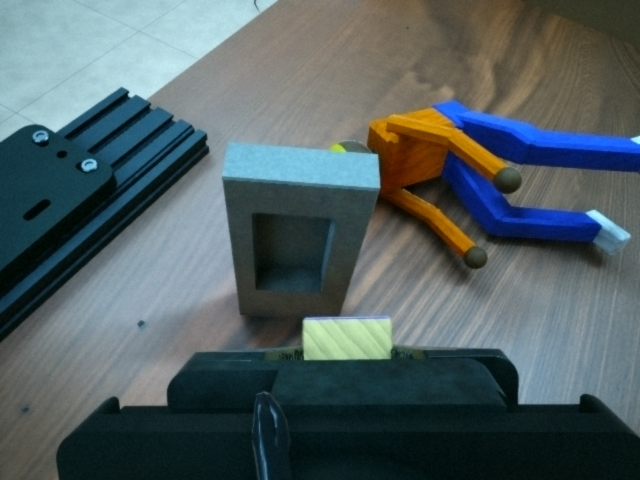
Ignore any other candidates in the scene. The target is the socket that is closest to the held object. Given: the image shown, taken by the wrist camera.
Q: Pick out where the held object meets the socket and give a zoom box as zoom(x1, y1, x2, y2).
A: zoom(180, 70, 530, 420)
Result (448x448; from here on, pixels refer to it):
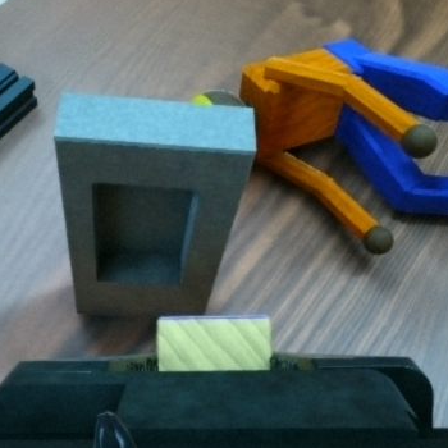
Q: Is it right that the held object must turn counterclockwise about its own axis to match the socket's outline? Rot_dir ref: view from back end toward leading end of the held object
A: no
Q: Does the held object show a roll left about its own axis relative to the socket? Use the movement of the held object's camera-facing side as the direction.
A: yes
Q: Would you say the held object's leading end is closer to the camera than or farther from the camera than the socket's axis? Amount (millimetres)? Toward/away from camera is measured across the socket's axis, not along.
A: farther, 7.8 mm
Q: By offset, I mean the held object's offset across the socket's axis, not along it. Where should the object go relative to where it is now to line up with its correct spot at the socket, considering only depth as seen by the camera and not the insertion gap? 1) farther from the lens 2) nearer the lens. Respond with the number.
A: 2
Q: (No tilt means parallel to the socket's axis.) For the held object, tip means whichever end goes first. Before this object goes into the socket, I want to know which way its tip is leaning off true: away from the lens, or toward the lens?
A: Toward the lens
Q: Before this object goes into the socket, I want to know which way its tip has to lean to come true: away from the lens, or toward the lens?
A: Away from the lens
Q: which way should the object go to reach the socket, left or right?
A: left
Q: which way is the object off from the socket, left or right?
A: right
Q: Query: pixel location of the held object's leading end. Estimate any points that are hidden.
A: (215, 341)
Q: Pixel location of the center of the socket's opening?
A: (141, 241)
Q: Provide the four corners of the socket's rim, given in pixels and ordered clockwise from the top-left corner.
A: (91, 182), (200, 190), (180, 286), (96, 281)
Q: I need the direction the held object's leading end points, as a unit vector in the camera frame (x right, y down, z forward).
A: [0.00, -0.91, 0.42]
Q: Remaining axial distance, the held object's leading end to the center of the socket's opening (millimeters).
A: 32.6 mm
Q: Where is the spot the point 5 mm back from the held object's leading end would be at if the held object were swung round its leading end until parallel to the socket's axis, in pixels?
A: (216, 356)
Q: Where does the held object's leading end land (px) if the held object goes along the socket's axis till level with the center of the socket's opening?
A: (214, 254)
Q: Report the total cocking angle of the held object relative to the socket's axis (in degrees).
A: 8 deg
